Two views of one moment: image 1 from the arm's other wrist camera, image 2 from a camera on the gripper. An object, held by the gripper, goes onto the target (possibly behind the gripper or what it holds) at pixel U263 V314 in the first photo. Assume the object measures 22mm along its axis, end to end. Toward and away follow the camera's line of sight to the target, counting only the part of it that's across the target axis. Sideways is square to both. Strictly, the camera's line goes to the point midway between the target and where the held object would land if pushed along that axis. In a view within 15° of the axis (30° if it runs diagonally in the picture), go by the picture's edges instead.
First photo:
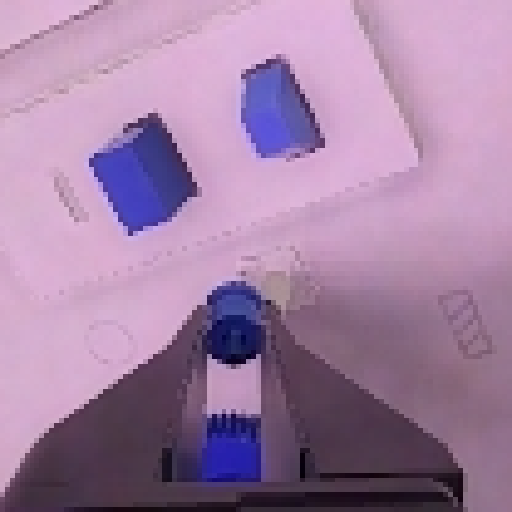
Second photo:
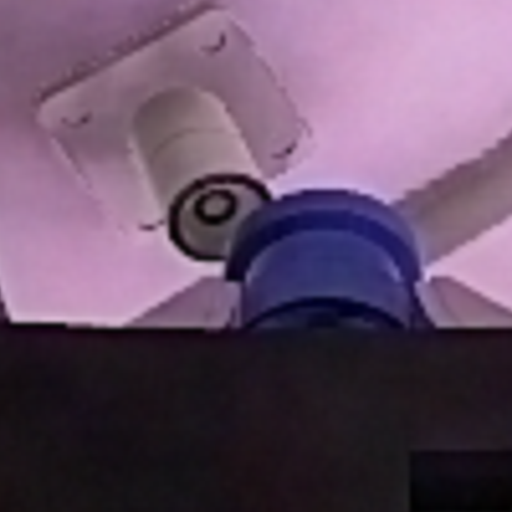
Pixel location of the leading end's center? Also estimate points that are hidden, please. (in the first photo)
(234, 306)
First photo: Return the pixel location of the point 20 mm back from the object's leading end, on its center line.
(234, 355)
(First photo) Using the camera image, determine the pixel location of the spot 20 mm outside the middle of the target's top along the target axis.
(243, 363)
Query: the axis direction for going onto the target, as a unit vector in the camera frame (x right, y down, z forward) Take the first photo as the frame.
[0.20, -0.32, 0.93]
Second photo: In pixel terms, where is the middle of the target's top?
(222, 221)
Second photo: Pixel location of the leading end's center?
(322, 262)
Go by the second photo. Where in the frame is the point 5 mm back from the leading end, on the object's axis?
(323, 298)
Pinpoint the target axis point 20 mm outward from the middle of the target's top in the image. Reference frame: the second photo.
(292, 362)
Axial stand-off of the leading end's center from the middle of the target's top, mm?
3.0 mm
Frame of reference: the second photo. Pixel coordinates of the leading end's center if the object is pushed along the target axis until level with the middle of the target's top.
(312, 243)
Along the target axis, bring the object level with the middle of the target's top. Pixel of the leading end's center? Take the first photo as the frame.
(237, 299)
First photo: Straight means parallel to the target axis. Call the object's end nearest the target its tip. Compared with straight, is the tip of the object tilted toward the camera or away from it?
The tip is tilted 6° away from the camera.
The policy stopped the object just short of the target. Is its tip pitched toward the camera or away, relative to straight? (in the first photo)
Its tip is pitched away from the camera.
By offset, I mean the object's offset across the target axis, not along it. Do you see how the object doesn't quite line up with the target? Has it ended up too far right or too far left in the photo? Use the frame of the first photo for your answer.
It's ended up too far left.
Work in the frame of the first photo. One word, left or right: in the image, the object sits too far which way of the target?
left
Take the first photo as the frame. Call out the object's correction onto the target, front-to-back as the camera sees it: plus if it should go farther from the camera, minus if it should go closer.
+0.7 mm
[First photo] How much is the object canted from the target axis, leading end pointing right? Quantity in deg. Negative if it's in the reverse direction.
-14
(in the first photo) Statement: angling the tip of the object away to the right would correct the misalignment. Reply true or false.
true
